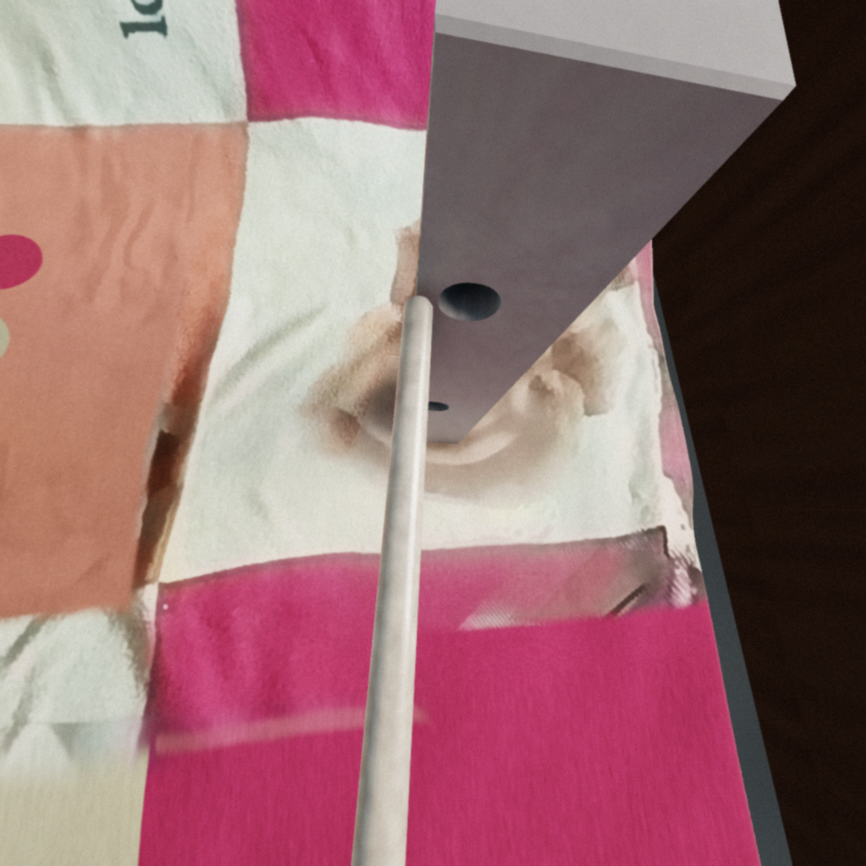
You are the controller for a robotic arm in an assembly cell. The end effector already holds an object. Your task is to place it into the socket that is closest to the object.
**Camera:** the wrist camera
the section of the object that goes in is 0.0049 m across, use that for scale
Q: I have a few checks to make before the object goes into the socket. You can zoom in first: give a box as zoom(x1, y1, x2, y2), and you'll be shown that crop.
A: zoom(270, 250, 520, 500)
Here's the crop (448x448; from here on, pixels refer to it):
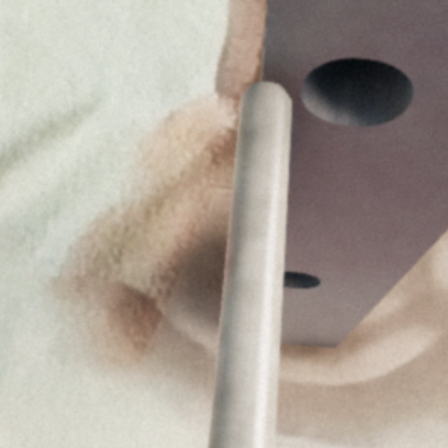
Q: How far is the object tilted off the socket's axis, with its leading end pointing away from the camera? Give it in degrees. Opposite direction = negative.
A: -1
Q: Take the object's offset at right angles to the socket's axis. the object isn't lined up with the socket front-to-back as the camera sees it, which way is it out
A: forward, toward the camera
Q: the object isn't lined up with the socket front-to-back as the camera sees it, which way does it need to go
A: back, away from the camera
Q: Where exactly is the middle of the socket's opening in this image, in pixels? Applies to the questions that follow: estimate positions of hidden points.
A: (356, 95)
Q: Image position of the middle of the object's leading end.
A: (267, 93)
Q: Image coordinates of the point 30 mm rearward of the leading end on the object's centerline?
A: (242, 431)
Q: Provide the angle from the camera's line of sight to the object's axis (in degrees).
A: 57°
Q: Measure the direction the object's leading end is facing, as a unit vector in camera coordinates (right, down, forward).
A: [0.06, -0.98, 0.21]
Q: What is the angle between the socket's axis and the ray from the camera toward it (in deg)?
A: 56°
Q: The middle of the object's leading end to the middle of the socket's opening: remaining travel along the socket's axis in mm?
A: 2 mm
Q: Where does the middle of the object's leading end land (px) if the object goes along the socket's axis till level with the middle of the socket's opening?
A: (269, 72)
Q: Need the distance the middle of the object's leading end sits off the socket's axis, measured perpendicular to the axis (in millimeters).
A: 9 mm
